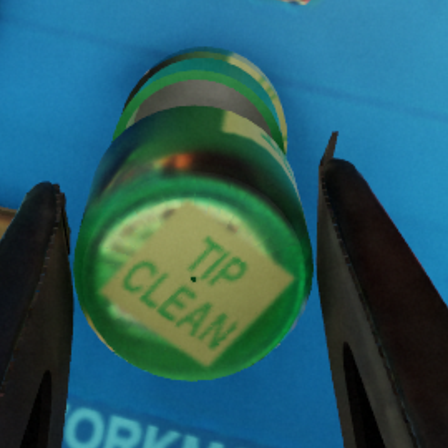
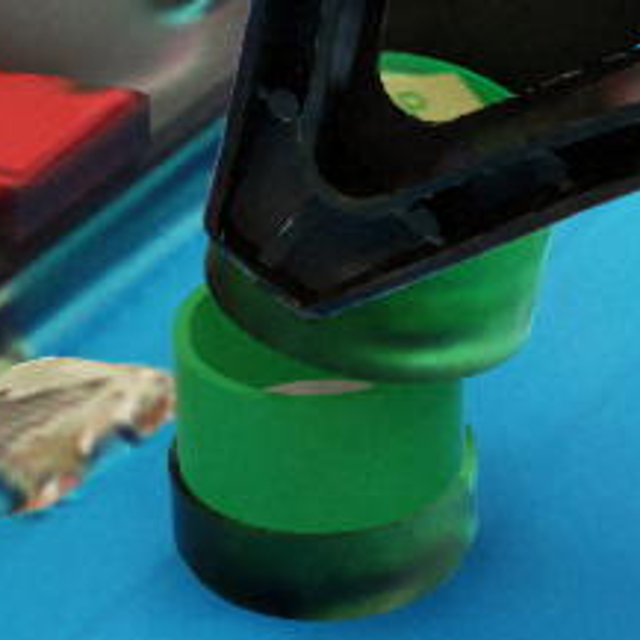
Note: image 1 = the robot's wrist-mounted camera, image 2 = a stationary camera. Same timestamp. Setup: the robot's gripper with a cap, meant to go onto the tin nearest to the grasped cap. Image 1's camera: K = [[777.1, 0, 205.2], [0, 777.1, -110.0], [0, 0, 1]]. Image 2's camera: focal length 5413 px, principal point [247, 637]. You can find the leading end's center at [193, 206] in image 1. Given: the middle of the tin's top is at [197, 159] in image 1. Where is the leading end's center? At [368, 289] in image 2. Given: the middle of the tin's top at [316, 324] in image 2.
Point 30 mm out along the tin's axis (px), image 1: [179, 231]
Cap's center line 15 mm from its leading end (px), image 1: [193, 269]
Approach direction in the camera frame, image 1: [0.05, 0.08, 1.00]
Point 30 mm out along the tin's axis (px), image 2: [305, 30]
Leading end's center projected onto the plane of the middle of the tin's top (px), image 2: [370, 336]
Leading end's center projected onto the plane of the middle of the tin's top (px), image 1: [195, 195]
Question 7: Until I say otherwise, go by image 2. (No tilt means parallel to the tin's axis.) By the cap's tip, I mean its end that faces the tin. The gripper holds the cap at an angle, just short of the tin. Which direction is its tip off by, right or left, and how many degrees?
Left, 12 degrees
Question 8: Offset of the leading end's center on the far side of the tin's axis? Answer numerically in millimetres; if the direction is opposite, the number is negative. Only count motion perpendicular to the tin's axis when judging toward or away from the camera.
-2.2
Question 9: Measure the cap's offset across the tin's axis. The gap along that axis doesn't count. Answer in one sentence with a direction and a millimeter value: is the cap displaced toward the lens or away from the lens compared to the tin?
It is displaced 2.2 mm toward the lens.
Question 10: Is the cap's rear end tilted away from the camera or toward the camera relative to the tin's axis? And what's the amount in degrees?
Toward, 1 degree
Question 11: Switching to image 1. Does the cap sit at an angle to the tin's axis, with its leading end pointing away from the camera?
No
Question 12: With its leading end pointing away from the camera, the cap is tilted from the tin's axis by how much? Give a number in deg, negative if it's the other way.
-10
